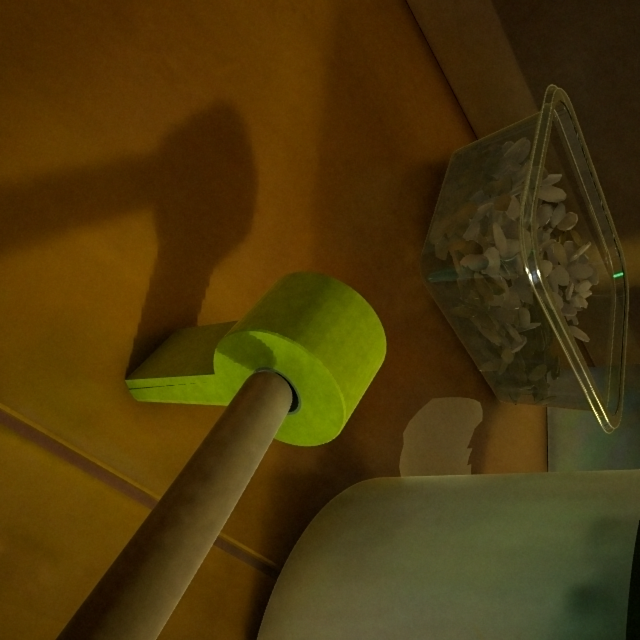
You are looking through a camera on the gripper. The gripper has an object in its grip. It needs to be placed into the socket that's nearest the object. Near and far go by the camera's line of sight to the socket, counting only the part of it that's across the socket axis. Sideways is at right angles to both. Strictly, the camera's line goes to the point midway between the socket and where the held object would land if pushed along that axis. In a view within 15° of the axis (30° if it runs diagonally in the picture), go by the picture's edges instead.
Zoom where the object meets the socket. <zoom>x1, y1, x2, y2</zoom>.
<zoom>130, 300, 380, 550</zoom>
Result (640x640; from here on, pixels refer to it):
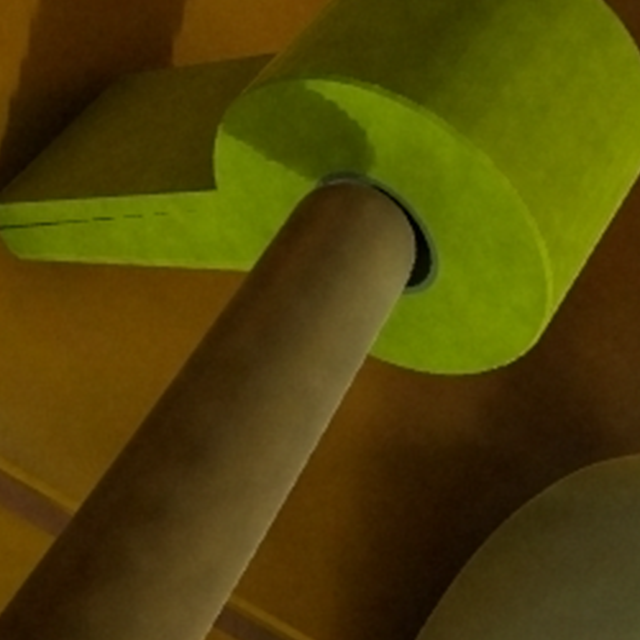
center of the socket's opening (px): [374, 234]
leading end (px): [364, 223]
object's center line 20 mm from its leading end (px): [275, 366]
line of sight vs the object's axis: 42 degrees
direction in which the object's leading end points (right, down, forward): [0.30, -0.49, 0.82]
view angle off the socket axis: 53 degrees
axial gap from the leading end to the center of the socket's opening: 6.8 mm
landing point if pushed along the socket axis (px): [400, 177]
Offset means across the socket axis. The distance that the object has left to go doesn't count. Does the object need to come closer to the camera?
No.
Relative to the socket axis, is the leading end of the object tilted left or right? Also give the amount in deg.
4 degrees left
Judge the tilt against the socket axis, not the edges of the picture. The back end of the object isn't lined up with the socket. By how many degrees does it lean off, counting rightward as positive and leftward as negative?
+4°
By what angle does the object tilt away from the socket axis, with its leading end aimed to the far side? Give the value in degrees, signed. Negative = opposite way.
11
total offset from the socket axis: 9.4 mm
